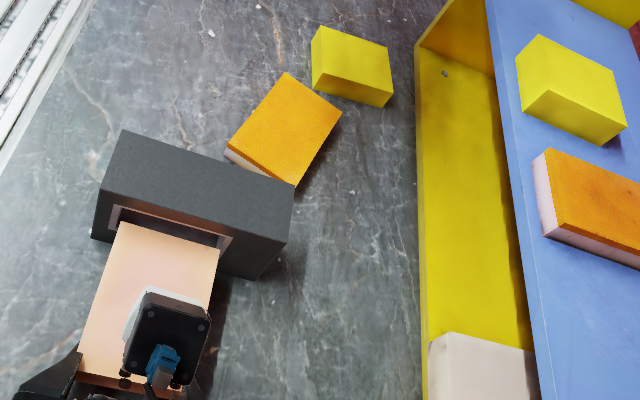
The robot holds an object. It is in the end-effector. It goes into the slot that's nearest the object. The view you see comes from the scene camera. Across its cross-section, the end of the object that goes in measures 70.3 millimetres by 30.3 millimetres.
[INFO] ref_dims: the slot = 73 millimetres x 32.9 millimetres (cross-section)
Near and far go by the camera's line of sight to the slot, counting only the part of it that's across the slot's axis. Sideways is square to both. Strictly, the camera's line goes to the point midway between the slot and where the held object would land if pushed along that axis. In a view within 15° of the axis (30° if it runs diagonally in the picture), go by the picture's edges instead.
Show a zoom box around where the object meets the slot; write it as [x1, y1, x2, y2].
[60, 150, 310, 400]
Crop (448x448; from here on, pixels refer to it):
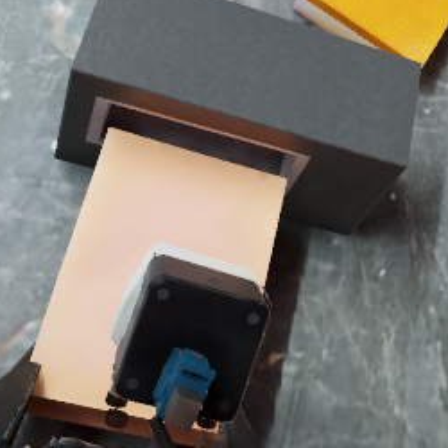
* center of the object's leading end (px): x=193, y=168
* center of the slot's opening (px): x=197, y=148
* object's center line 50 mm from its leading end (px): x=159, y=286
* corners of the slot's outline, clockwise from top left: x=108, y=101, x=297, y=156, x=276, y=190, x=98, y=141
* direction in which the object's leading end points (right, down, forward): [0.10, -0.84, 0.54]
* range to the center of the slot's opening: 40.5 cm
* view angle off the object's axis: 65°
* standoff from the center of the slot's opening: 3.4 mm
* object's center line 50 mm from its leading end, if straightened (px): x=161, y=284
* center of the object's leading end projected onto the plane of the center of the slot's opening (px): x=195, y=160

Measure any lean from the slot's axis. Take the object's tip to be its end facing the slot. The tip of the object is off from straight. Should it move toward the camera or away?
away

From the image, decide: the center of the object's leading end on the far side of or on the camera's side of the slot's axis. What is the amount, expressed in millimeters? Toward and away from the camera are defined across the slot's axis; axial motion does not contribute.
far side, 10.0 mm

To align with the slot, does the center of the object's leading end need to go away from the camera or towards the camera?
towards
